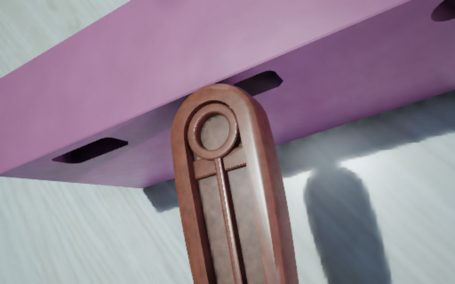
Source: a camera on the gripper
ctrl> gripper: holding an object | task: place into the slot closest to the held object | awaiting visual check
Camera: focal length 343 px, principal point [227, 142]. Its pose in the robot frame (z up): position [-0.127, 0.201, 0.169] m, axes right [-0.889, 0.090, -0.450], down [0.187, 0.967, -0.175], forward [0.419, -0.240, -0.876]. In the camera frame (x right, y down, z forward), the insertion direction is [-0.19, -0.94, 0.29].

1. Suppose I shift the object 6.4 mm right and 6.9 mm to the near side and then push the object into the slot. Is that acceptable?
Not yet. That move goes the wrong way. Move the object 6.4 mm right and 6.9 mm to the far side. Then push it straight in.
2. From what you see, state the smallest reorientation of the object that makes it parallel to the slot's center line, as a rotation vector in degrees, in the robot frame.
[-1, 0, 1]
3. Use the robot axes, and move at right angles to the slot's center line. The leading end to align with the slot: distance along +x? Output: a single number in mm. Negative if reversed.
-3.2
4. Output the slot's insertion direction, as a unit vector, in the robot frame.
[0.12, -0.99, 0.00]
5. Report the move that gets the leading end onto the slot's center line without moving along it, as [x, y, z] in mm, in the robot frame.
[-3.2, -0.4, -8.9]
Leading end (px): [211, 90]
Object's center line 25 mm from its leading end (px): [225, 171]
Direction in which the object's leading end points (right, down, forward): [-0.17, -0.94, 0.30]
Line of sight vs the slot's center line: 66°
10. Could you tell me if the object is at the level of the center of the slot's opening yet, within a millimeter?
Yes
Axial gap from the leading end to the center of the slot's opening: 0.2 mm
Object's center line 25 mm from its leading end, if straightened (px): [227, 171]
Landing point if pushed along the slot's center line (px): [211, 89]
